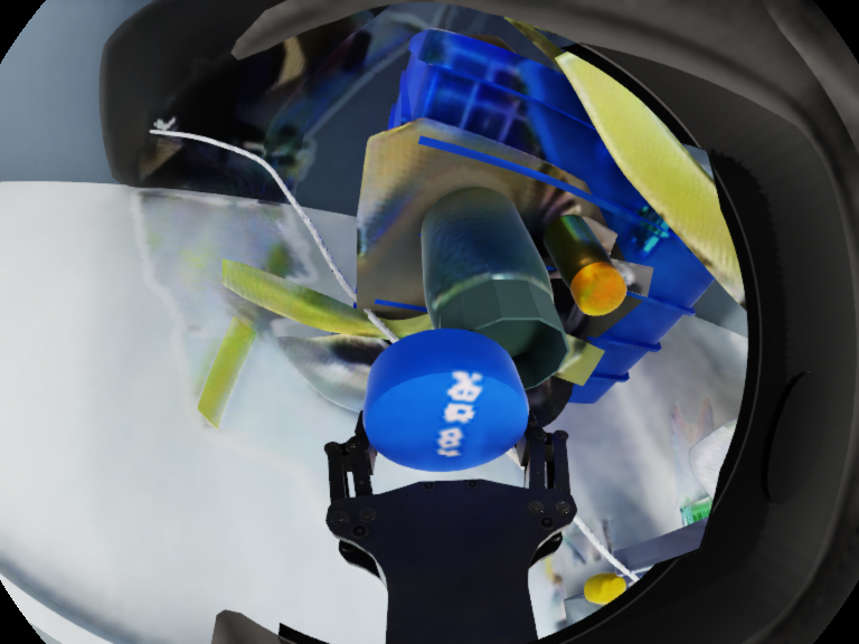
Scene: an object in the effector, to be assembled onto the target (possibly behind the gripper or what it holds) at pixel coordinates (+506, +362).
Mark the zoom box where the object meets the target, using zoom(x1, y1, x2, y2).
zoom(160, 150, 610, 600)
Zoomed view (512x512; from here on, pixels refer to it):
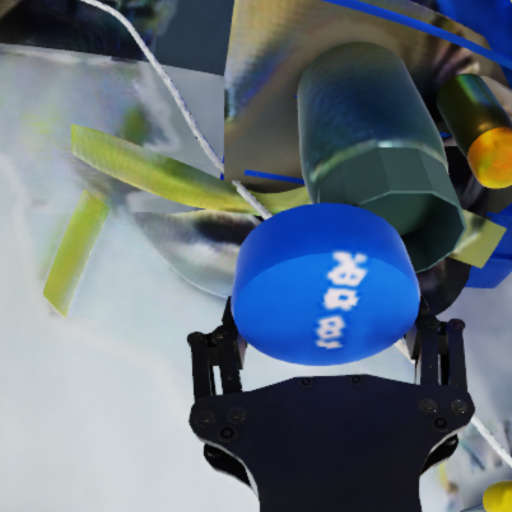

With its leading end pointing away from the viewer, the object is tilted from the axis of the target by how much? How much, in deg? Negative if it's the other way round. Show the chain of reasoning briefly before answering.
If it were straight, the object would be seen about 58° from end-on
It's seen about 45° from end-on
Its tail end leans 58 - 45 = 13° toward the viewer, so its leading end points away from the viewer
=> 13

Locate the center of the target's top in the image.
[394, 242]

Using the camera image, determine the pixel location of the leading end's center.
[322, 271]

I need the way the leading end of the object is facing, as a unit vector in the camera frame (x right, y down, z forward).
[-0.03, -0.56, 0.83]

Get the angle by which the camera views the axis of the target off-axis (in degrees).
56°

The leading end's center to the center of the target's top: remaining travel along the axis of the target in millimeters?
9.1 mm

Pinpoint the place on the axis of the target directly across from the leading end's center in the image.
[398, 259]

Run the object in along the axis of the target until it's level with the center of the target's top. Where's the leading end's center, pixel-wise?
[320, 254]
